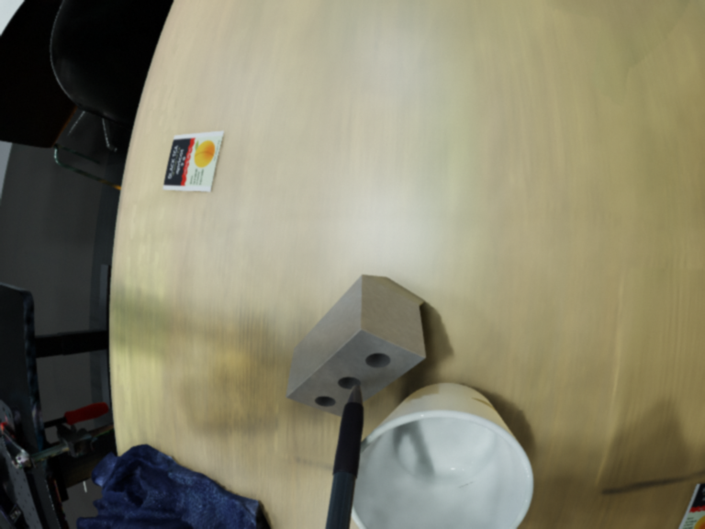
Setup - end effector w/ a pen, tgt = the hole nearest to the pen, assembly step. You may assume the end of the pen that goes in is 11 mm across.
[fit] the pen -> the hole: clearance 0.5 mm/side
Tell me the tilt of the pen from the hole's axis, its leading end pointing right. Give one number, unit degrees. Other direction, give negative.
5
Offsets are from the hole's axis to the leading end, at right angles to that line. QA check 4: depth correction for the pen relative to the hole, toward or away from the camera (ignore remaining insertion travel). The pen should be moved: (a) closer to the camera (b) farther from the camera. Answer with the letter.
a
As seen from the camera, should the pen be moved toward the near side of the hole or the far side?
near
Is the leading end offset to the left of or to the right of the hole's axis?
Right
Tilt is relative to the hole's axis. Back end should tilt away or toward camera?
away
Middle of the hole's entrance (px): (349, 383)
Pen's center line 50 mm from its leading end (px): (345, 470)
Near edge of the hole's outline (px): (349, 376)
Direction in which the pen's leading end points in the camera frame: [0.11, -0.51, 0.86]
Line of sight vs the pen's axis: 50 degrees
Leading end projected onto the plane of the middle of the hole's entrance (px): (356, 385)
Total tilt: 9 degrees
